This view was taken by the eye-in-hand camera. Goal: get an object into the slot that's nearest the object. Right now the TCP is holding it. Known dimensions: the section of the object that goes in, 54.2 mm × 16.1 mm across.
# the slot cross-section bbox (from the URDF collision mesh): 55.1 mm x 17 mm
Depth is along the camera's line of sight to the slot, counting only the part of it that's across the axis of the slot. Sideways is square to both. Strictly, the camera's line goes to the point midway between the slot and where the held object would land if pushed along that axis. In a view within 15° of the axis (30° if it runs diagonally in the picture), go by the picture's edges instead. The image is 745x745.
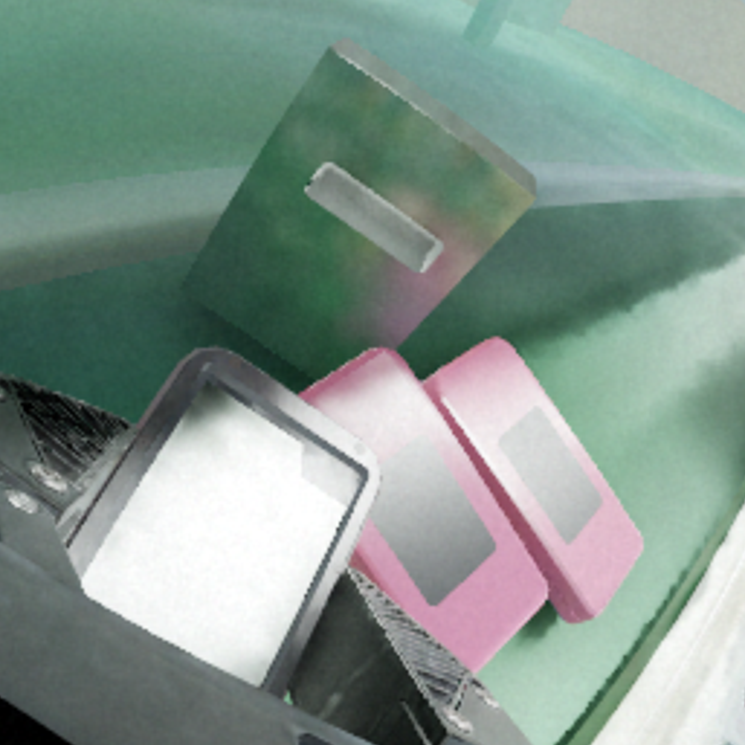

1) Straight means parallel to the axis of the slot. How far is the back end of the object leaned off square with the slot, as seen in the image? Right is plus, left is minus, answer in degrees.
-4°
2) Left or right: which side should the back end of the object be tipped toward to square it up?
Right
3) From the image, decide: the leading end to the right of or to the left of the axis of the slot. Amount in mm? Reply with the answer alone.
right, 2 mm
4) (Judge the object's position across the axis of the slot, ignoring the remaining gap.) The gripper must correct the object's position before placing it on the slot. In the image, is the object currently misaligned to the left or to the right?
To the right
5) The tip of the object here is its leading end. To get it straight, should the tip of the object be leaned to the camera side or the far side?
Lean it 18° to the far side.
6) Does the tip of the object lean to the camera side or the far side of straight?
It leans to the camera side, by 18°.
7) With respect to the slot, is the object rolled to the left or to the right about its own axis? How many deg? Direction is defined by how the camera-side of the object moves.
right, 1°
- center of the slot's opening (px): [374, 218]
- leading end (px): [291, 405]
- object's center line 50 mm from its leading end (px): [187, 591]
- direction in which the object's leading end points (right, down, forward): [0.40, -0.77, 0.50]
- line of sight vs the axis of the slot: 25°
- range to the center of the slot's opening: 25.6 cm
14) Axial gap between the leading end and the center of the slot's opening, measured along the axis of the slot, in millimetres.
Can't tell exactly at this size: probably 98 to 125 mm. A closer look would settle it.
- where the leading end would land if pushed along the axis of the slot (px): [381, 216]
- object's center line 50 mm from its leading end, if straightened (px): [214, 571]
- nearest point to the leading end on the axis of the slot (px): [280, 406]
